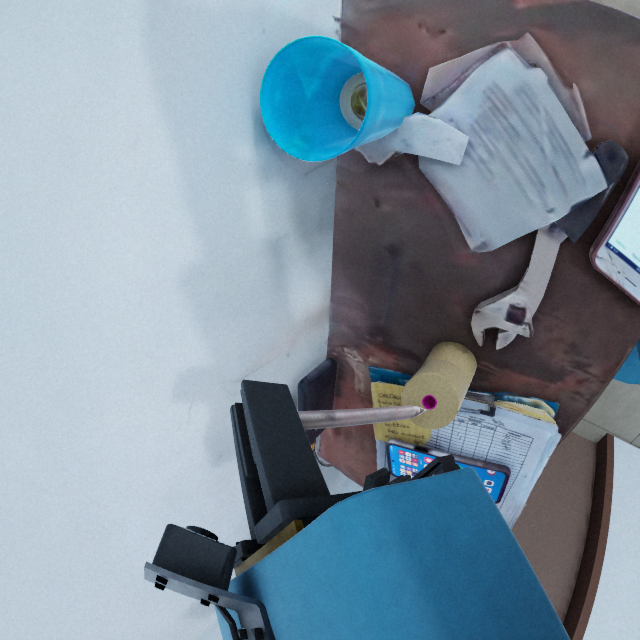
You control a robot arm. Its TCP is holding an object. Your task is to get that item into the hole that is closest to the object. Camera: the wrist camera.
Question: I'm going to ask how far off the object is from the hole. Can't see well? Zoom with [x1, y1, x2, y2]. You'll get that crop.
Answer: [380, 370, 480, 470]
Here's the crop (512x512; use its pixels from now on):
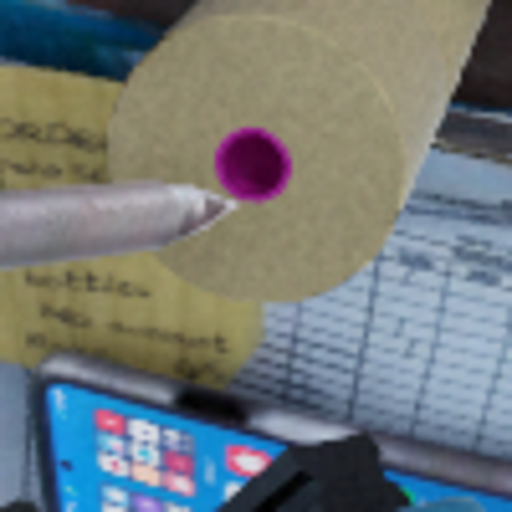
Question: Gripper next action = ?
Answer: Swing the object's tail end 20 deg to the right and 14 deg toward the bottom of the picture, pivoting on its leading end. Move the object 2 mm to the left and 1 mm toward the bottom of the picture. Then slide it straight in.
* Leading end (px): (234, 205)
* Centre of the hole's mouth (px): (253, 165)
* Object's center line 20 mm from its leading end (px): (155, 214)
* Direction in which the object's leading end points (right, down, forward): [0.79, 0.14, 0.59]
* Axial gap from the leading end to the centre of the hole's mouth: 17 mm
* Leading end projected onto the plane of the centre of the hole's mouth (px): (263, 163)
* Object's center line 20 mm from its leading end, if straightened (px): (194, 261)
